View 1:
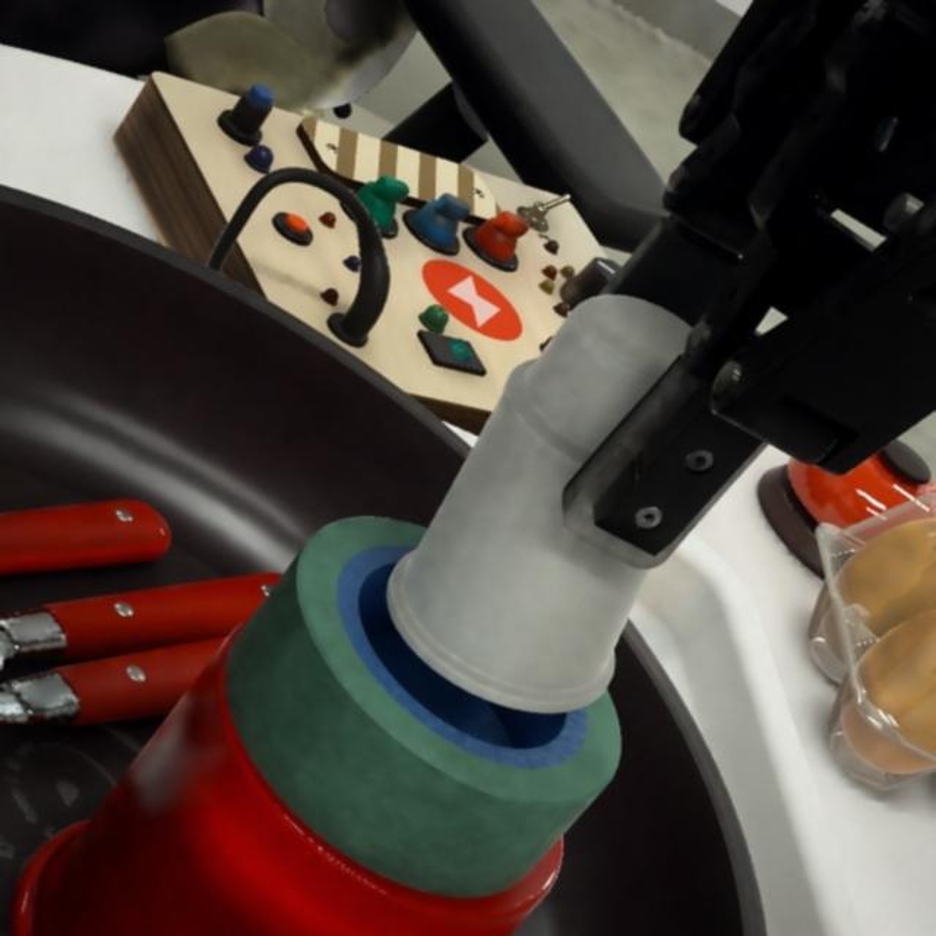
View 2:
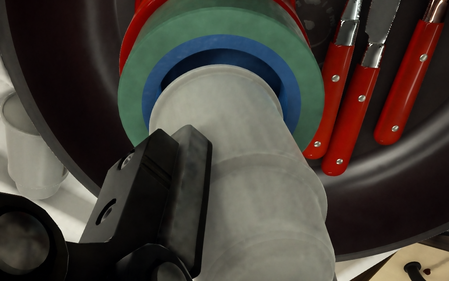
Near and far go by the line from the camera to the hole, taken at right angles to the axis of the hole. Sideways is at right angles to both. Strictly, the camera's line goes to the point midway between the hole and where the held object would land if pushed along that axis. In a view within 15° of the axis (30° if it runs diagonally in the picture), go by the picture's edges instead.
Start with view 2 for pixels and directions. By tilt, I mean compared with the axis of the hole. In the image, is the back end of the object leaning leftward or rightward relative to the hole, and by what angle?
Rightward, 9°

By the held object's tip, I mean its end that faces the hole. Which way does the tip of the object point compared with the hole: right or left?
Left

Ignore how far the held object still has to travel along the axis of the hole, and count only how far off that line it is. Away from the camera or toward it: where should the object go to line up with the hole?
Toward it

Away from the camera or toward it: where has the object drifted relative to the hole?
Away from it

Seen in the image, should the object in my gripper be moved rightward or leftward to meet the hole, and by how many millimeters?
Rightward, 2 mm

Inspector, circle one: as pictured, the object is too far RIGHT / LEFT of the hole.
Left

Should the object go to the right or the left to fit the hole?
It should go to the right.

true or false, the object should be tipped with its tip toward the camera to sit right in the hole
true

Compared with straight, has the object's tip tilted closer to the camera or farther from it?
Farther from the camera.

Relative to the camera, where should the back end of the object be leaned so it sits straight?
Away from the camera
